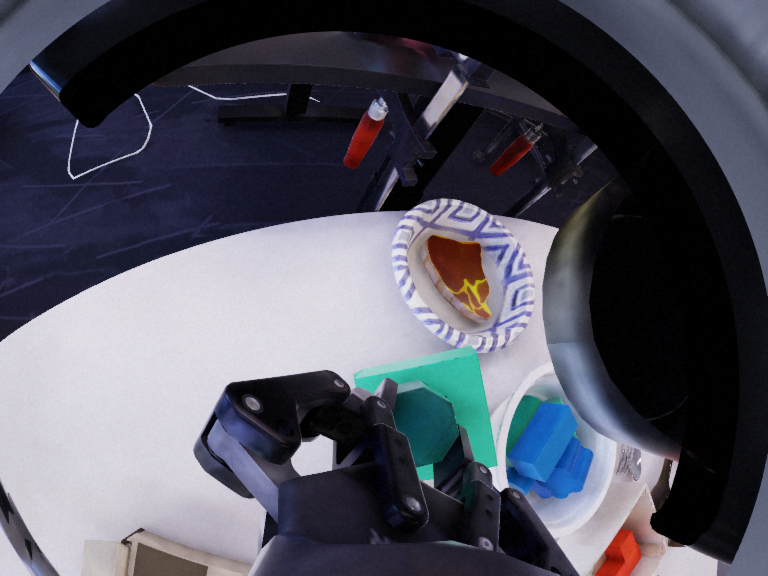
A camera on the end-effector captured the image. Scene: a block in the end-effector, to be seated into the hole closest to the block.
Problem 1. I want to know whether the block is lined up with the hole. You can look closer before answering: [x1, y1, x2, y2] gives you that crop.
[330, 330, 480, 480]
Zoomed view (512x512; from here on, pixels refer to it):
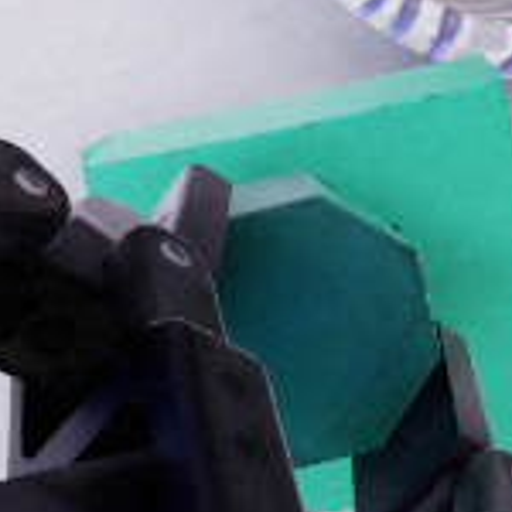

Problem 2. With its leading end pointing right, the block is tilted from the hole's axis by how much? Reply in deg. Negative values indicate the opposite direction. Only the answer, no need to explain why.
-5.6

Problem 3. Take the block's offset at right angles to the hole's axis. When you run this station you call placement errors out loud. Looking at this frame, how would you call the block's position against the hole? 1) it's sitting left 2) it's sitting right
1

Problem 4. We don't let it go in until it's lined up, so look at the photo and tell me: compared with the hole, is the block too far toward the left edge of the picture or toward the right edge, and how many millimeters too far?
Toward the left edge, 2.6 mm

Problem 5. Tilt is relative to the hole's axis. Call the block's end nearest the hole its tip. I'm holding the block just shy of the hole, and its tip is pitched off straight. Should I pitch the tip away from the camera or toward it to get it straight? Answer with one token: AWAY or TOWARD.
TOWARD

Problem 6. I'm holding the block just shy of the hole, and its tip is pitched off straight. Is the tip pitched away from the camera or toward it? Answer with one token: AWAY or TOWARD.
AWAY

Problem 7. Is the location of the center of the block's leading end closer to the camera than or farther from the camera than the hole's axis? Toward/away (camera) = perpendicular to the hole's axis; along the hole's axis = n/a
closer

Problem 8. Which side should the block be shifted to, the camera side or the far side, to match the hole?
The far side, 2.7 mm.

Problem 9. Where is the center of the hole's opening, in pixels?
(294, 294)

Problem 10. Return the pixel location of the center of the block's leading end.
(280, 288)

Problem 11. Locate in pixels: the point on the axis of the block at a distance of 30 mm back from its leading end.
(292, 325)

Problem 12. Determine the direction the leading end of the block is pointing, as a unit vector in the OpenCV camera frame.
[0.02, 0.16, 0.99]

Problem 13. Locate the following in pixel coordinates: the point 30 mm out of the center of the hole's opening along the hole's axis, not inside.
(283, 354)

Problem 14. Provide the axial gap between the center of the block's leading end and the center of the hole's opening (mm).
6.1 mm

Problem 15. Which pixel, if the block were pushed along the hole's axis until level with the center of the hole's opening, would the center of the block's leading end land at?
(282, 277)
